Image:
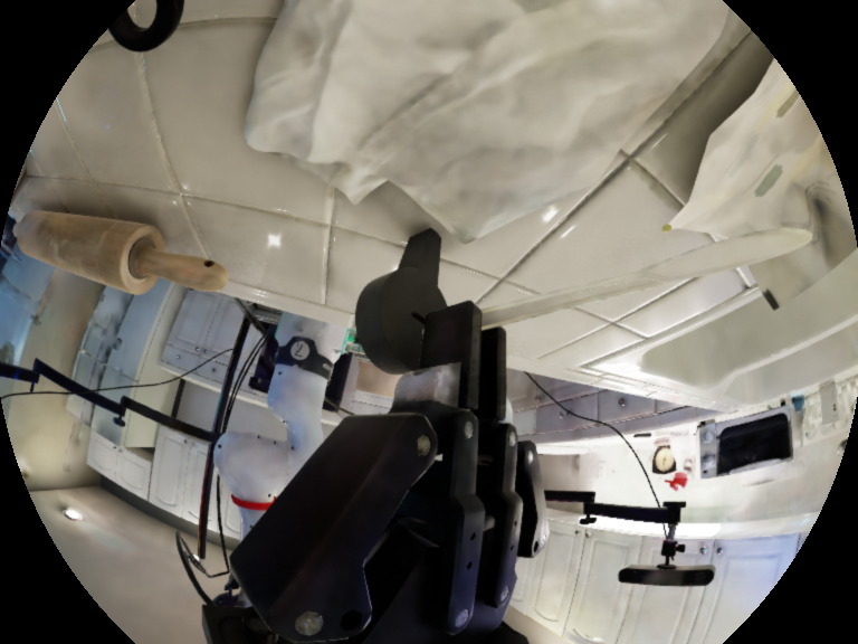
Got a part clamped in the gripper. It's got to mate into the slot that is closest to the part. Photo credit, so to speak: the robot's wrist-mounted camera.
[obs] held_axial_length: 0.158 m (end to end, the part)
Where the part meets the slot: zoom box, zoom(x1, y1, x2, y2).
zoom(380, 280, 510, 410)
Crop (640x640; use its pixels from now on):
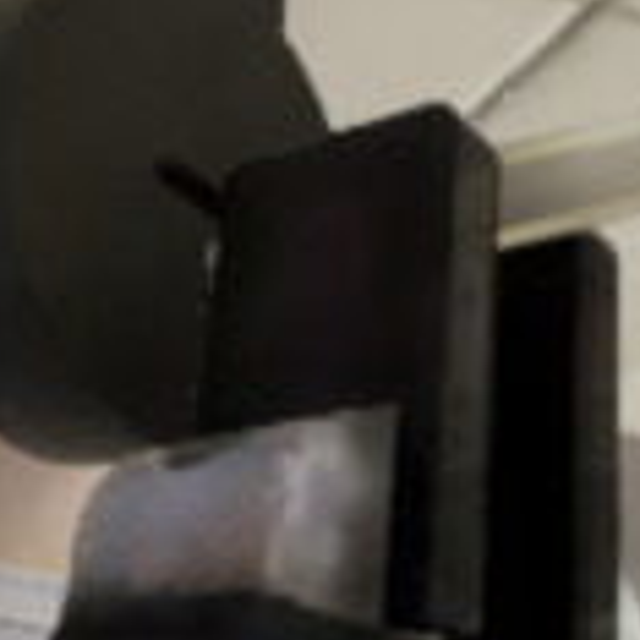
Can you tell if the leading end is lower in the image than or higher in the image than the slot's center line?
Lower
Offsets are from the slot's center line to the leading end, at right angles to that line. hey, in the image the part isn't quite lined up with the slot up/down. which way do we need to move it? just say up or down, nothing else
up
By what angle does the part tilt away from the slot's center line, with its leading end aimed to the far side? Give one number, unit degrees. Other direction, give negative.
0
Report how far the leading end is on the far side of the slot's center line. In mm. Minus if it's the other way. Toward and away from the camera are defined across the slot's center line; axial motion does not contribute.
-2.6
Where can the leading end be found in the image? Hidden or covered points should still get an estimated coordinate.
(215, 267)
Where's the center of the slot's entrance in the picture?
(198, 191)
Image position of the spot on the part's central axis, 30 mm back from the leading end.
(510, 197)
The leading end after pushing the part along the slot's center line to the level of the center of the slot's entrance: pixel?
(196, 271)
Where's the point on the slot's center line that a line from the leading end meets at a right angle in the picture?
(216, 187)
